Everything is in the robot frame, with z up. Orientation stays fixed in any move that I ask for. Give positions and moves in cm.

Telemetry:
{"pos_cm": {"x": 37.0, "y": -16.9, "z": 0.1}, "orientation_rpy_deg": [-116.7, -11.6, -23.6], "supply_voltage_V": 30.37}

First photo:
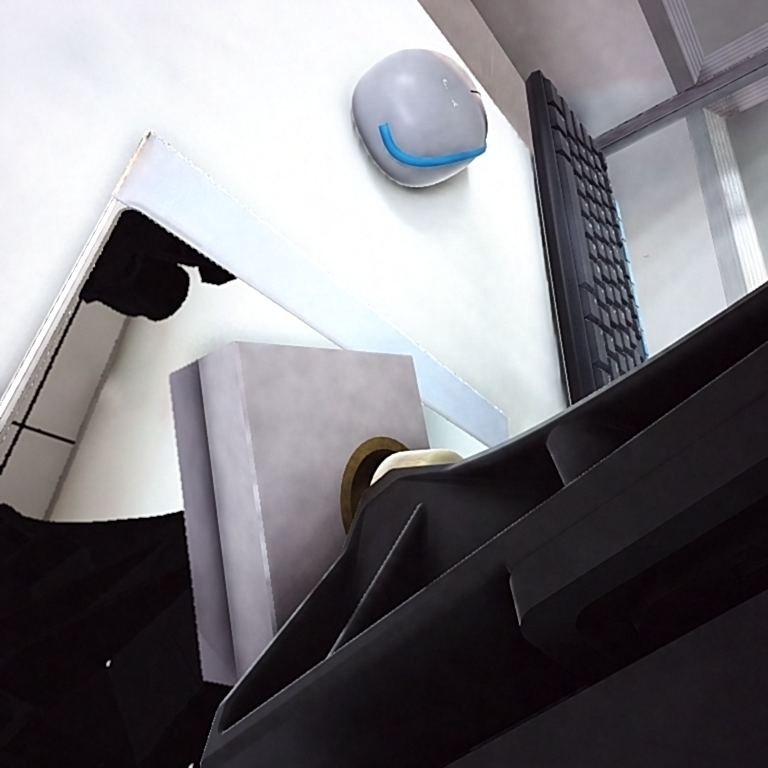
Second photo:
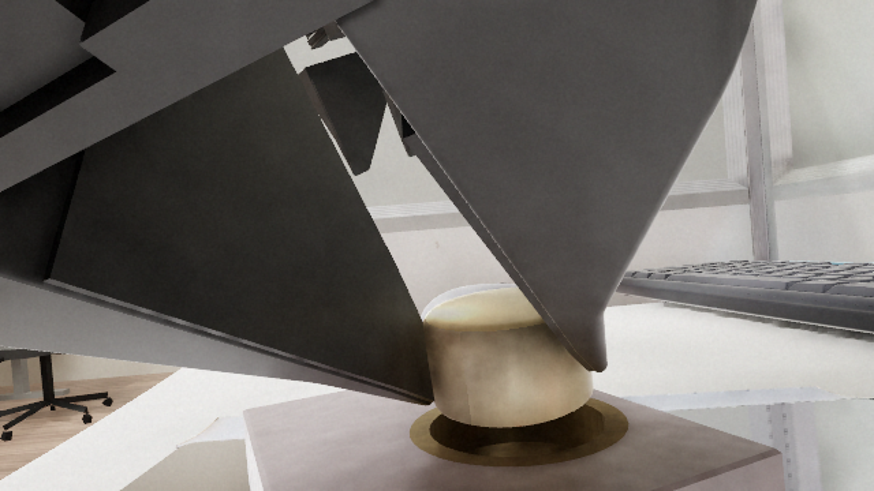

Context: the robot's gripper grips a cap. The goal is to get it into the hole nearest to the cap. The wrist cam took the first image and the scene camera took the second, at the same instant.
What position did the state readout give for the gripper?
{"x": 37.0, "y": -16.9, "z": 0.1}

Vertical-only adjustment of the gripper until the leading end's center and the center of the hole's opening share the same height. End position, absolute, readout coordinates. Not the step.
{"x": 37.0, "y": -16.9, "z": -0.5}
